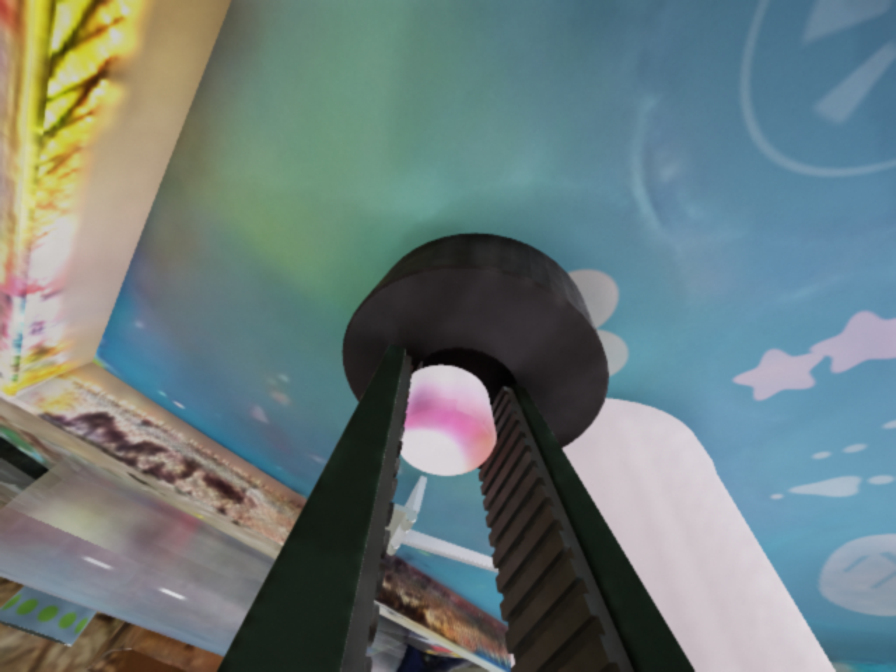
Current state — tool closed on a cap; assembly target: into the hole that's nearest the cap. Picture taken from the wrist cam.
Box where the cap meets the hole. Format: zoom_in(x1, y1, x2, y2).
zoom_in(260, 270, 510, 520)
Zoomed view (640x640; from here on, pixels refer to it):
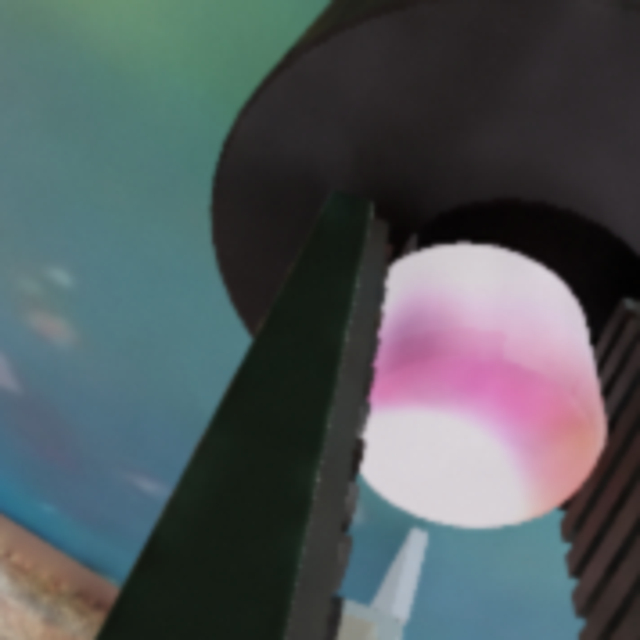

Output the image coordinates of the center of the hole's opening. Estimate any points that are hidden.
[526, 306]

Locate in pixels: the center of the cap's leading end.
[472, 339]

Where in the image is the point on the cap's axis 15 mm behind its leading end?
[470, 441]

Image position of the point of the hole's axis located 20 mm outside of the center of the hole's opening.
[501, 446]

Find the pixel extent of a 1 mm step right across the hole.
8.2

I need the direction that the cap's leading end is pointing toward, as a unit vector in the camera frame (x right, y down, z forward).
[0.00, -0.48, 0.88]

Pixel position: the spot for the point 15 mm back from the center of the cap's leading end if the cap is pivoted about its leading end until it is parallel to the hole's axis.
[444, 450]

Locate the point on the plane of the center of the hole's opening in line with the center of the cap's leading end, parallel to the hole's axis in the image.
[481, 300]

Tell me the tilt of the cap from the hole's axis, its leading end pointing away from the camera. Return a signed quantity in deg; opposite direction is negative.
+8

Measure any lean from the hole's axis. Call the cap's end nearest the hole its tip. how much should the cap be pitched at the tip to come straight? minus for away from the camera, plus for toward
+8°

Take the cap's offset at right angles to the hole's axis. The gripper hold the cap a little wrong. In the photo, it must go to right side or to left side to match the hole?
Right side

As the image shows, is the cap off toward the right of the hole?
No

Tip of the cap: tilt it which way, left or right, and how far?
9° to the right

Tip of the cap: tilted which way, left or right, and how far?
9° to the left
